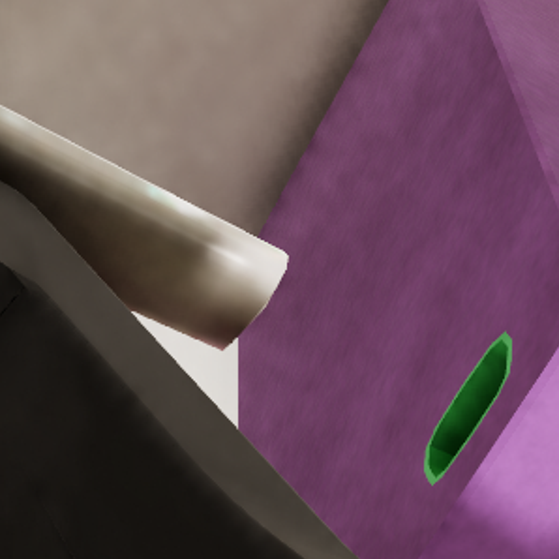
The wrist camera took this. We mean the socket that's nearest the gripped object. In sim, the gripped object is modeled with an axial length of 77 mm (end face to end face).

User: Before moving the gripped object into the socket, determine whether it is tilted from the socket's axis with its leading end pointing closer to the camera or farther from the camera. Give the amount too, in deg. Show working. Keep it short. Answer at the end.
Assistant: If it were straight, the gripped object would be seen about 77° from end-on
It's seen about 66° from end-on
Its tail end leans 77 - 66 = 11° closer to the camera, so its leading end points farther from the camera
So: farther, 11°
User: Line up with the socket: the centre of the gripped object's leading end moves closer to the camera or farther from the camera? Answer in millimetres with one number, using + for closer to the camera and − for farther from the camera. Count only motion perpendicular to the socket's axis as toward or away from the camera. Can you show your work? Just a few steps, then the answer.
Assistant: Leading end at (264, 306), socket at (467, 408)
Gap along the axis ≈ 15.3 mm
Pushed straight in, it lands at (476, 397)
Its miss has a component of 3.9 px closer to the camera
Scale that way ≈ 5.54 px/mm
Offset = 3.9 / 5.54 = 0.7 mm
So: -0.7
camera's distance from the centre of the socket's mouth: 11.1 cm
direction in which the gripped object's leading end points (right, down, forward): [0.82, 0.38, 0.43]
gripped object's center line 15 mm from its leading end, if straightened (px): (41, 209)
